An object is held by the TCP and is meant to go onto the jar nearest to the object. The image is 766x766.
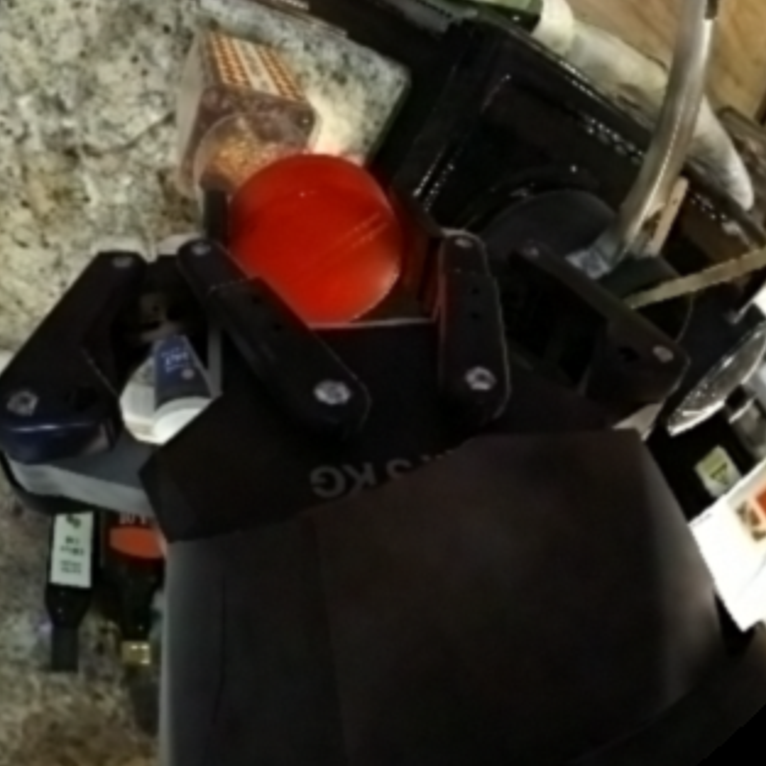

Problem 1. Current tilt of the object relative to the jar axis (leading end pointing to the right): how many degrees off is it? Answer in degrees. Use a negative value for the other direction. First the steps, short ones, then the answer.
Leading end at (306,229)
20 mm back along its center line: (316,265)
If it were straight, that would be at (320,267)
The difference has a component of 3.3 px to the left
At about 3.26 px/mm, that's 3.3 / 3.26 = 1.0 mm
Its back end leans asin(1.0 / 20) = 3° that way, so its leading end points to the right
Final answer: 3
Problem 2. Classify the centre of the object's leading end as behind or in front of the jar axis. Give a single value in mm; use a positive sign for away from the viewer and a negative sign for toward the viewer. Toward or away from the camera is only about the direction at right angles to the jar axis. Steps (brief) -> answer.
Leading end at (306,229), jar at (260,193)
Gap along the axis ≈ 36.9 mm
Pushed straight on, it lands at (284,175)
Its miss has a component of 8.5 px toward the viewer
Scale that way ≈ 2.11 px/mm
Offset = 8.5 / 2.11 = 4.0 mm
Final answer: -4.0
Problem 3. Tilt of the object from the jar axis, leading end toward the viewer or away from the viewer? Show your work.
If it were straight, the object would be seen about 39° from end-on
It's seen about 34° from end-on
Its back end leans 39 - 34 = 5° toward the viewer, so its leading end points away from the viewer
Final answer: away
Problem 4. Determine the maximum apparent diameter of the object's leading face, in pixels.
168 px
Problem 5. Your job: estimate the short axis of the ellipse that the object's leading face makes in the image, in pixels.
139 px
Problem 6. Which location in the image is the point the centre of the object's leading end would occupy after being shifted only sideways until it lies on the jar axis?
(277,249)
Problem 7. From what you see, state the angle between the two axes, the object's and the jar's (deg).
5°
